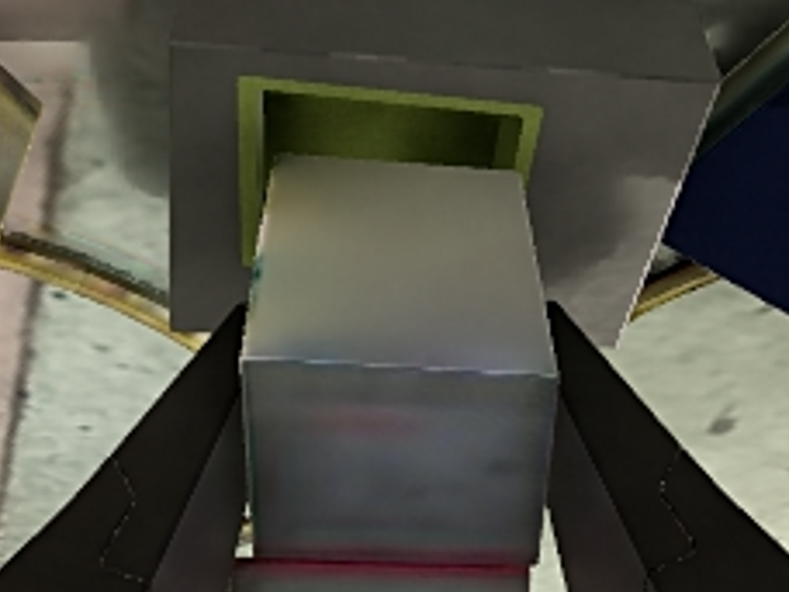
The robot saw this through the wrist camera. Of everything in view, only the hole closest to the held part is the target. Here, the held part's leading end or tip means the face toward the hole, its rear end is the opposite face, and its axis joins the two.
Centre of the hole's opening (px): (383, 186)
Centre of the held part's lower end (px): (396, 248)
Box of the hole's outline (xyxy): [246, 90, 533, 268]
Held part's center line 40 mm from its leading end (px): (396, 455)

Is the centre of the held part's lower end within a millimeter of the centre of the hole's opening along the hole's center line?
No
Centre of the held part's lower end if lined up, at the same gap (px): (384, 240)
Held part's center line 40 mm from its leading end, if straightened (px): (403, 497)
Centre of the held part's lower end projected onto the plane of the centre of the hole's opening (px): (394, 194)

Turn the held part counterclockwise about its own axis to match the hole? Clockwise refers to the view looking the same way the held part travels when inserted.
No

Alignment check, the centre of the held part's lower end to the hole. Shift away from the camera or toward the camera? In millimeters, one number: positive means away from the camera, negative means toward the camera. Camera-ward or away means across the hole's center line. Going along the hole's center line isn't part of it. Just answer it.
-2.0

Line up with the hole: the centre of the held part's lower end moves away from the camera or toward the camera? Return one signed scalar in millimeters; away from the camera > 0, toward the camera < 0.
-2.0

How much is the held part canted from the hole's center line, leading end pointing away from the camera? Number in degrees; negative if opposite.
12

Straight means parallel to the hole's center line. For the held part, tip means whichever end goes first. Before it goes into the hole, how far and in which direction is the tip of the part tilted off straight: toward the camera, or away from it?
12° away from the camera
